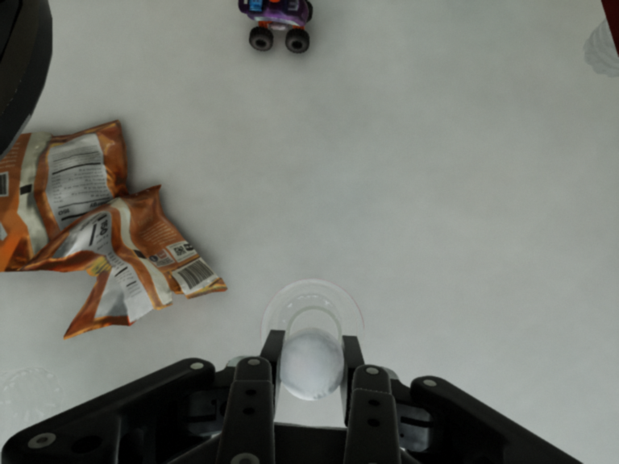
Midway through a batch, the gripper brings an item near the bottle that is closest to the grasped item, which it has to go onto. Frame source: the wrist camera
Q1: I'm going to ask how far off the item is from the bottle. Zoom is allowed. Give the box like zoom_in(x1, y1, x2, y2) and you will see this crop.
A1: zoom_in(230, 300, 380, 450)
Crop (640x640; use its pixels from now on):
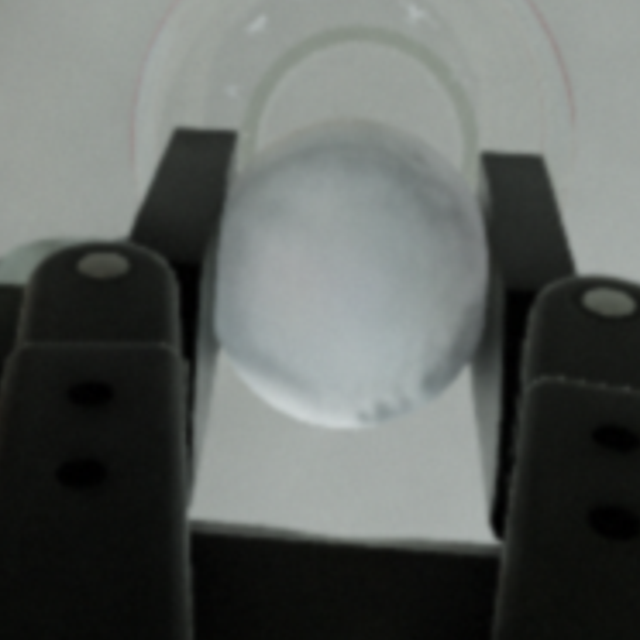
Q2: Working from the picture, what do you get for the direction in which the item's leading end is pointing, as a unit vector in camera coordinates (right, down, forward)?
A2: [0.03, 0.01, 1.00]
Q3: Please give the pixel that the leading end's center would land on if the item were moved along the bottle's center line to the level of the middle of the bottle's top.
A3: (350, 244)
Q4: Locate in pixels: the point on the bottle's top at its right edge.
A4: (462, 149)
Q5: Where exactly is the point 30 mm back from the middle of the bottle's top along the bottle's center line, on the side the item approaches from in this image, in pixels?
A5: (358, 162)
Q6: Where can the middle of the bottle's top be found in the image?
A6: (359, 149)
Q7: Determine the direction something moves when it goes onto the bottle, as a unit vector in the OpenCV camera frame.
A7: [0.01, 0.23, 0.97]
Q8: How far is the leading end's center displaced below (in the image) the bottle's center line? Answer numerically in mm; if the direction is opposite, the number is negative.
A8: +10.0
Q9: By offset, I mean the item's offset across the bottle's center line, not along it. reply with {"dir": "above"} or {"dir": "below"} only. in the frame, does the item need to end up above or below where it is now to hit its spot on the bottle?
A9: {"dir": "above"}
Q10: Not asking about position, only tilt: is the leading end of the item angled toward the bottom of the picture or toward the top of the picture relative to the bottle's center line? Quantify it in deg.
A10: 13° up
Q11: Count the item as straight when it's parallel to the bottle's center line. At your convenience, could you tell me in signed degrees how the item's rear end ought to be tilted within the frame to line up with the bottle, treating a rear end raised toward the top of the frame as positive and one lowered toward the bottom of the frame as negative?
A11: +13°
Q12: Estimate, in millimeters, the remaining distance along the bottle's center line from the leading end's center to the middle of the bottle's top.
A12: Unclear from nearly end-on: probably 3 to 22 mm. A look from the side would settle it.
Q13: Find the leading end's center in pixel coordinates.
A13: (350, 252)
